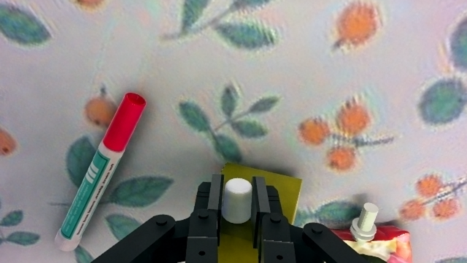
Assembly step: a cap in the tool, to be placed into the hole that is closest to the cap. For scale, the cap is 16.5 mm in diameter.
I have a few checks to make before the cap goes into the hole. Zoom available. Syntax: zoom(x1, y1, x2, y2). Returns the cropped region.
zoom(190, 163, 290, 263)
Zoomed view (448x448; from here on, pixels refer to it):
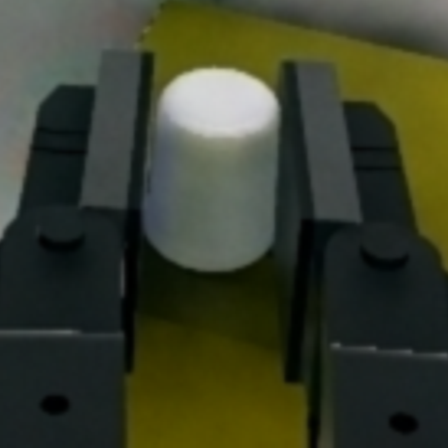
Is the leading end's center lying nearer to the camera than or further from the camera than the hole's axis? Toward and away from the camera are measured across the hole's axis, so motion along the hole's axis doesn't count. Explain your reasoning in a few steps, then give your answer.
Leading end at (210, 225), hole at (227, 225)
Gap along the axis ≈ 3.1 mm
Pushed straight in, it lands at (208, 244)
Its miss has a component of 20.9 px nearer to the camera
Scale that way ≈ 5.23 px/mm
Offset = 20.9 / 5.23 = 4.0 mm
So: Nearer
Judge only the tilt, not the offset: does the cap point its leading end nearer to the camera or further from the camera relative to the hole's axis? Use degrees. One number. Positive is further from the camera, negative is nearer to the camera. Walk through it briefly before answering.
Leading end at (210, 225)
20 mm back along its center line: (219, 98)
If it were straight, that would be at (222, 95)
The difference has a component of 2.9 px nearer to the camera
At about 4.96 px/mm, that's 2.9 / 4.96 = 0.6 mm
Its rear end leans asin(0.6 / 20) = 2° that way, so its leading end points further from the camera
So: 2
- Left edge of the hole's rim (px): (144, 216)
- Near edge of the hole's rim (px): (221, 282)
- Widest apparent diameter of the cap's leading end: 131 px
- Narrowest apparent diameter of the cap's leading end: 90 px
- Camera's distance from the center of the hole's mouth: 22.2 cm
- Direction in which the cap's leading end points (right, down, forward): [-0.05, 0.87, 0.50]
